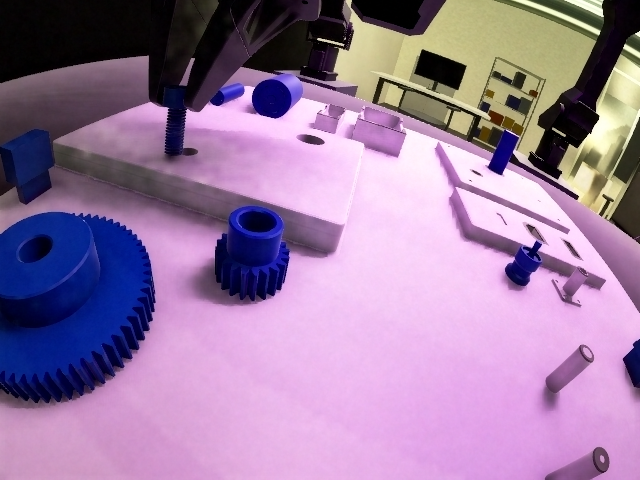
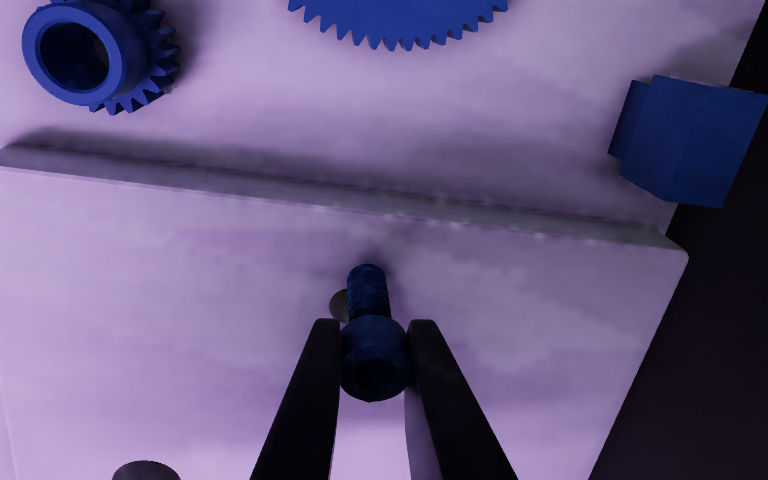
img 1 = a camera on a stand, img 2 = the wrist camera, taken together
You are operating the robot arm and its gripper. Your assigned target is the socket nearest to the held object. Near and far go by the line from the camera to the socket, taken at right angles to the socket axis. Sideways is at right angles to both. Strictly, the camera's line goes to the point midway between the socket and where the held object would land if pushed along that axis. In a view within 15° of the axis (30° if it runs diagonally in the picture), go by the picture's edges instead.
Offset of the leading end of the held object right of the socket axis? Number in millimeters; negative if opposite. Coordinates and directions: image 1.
-6.4
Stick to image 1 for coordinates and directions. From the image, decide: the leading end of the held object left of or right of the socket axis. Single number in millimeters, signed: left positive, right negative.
+6.4
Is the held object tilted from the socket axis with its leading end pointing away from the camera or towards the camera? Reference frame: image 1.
Towards
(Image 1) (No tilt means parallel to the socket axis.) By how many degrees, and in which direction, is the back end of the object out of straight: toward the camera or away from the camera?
4°, away from the camera
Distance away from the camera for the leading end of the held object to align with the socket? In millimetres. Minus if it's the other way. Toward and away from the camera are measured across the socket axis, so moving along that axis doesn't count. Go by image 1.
+5.7
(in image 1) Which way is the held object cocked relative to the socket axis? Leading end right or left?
Left
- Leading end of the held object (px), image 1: [173, 153]
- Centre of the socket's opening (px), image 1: [188, 151]
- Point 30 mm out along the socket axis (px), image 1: [193, 85]
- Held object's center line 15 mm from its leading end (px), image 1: [176, 118]
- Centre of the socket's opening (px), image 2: [350, 306]
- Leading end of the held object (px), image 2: [366, 278]
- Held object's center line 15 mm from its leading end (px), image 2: [369, 323]
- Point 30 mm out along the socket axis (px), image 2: [355, 402]
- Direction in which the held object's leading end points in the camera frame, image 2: [-0.08, -0.49, 0.87]
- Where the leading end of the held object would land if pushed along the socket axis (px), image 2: [365, 274]
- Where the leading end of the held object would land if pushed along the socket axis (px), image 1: [173, 156]
